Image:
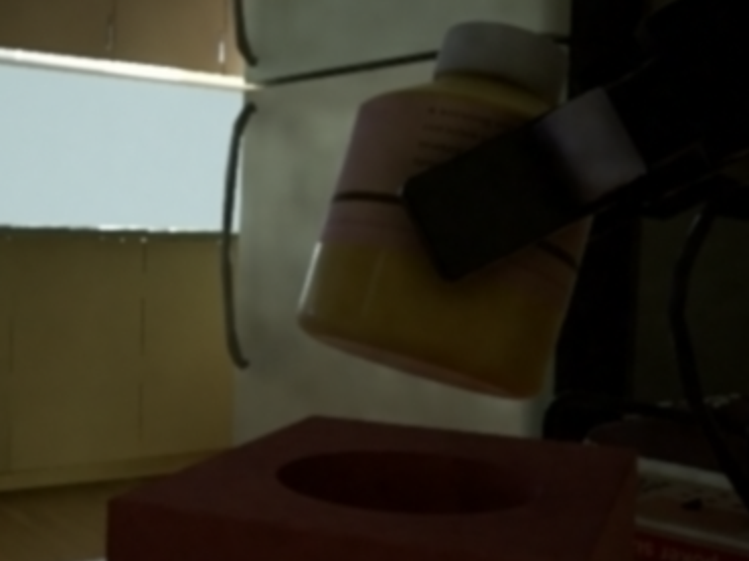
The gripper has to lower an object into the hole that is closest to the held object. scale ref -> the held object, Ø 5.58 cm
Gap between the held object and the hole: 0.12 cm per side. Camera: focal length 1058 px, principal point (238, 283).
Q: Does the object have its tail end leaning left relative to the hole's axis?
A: no
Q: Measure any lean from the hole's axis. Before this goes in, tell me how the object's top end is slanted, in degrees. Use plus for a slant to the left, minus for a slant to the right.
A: -14°
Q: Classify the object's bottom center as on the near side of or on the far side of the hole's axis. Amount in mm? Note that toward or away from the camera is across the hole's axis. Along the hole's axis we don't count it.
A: near side, 4 mm
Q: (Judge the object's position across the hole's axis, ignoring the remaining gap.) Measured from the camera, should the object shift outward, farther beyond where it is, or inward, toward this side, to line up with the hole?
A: Outward
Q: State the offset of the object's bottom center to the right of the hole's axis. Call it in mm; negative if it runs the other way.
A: 0
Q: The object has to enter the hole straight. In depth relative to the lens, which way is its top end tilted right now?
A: Away from the lens
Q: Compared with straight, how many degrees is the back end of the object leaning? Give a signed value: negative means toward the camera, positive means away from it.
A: +11°
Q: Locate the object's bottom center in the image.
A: (412, 367)
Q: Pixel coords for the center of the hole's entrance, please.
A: (406, 478)
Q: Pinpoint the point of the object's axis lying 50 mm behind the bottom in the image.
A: (476, 150)
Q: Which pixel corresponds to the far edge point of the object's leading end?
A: (406, 374)
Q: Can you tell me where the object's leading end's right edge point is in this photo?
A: (534, 404)
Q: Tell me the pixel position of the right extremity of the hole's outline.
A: (542, 487)
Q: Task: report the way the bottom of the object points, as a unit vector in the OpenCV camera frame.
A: [-0.30, 0.95, -0.10]
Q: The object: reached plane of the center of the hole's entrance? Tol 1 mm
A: no
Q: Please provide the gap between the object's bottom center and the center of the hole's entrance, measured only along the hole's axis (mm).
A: 25 mm
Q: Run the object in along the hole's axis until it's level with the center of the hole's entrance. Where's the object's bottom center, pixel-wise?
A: (408, 483)
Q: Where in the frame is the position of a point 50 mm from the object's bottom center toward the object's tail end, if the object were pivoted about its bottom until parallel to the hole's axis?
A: (420, 134)
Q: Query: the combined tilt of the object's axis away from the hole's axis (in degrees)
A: 18°
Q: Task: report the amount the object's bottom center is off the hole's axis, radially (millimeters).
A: 4 mm
